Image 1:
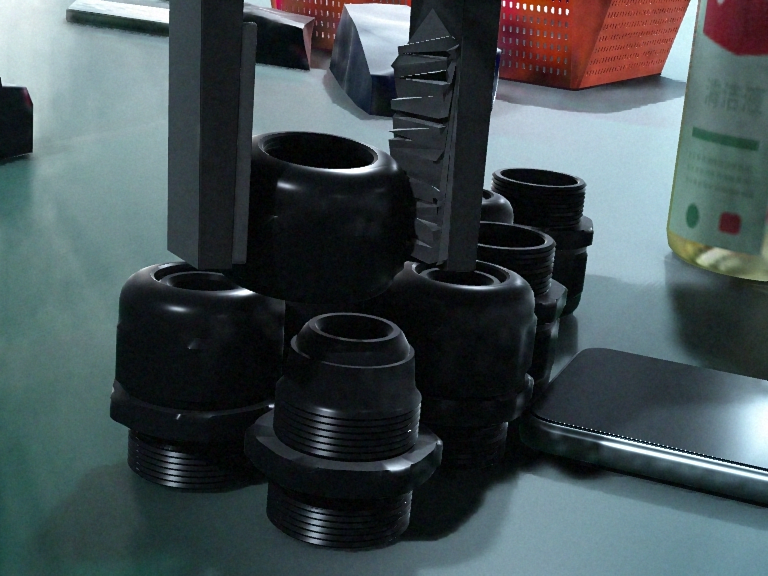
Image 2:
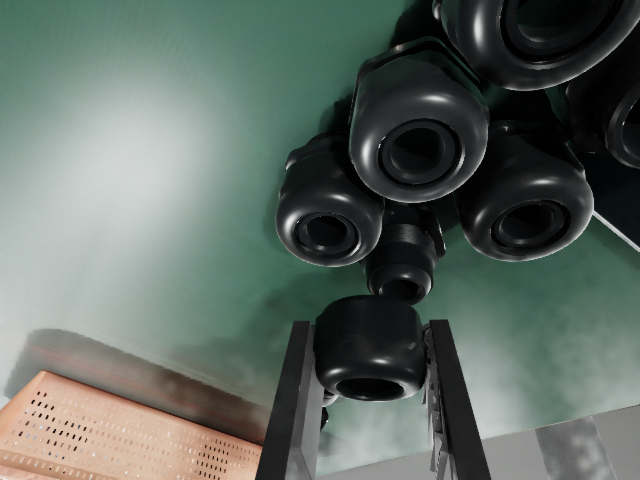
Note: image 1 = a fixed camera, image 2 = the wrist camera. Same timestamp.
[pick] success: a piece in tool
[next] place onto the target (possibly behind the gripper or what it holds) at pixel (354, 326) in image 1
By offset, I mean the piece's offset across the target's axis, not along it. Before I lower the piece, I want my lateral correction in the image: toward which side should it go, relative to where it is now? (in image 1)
The right.

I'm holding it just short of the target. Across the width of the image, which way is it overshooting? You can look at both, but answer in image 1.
To the left.

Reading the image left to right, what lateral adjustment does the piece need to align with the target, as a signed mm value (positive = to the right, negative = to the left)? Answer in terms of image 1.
+11.7 mm

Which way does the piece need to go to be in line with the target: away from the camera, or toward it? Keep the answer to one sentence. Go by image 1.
It needs to go away from the camera.

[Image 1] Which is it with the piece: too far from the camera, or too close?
Too close to the camera, 3.6 mm.

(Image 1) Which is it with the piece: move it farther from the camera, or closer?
Move it farther from the camera, 3.6 mm.

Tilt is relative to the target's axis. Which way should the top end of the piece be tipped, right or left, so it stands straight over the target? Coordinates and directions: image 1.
It should be tipped left.

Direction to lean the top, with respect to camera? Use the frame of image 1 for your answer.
Away from the camera.
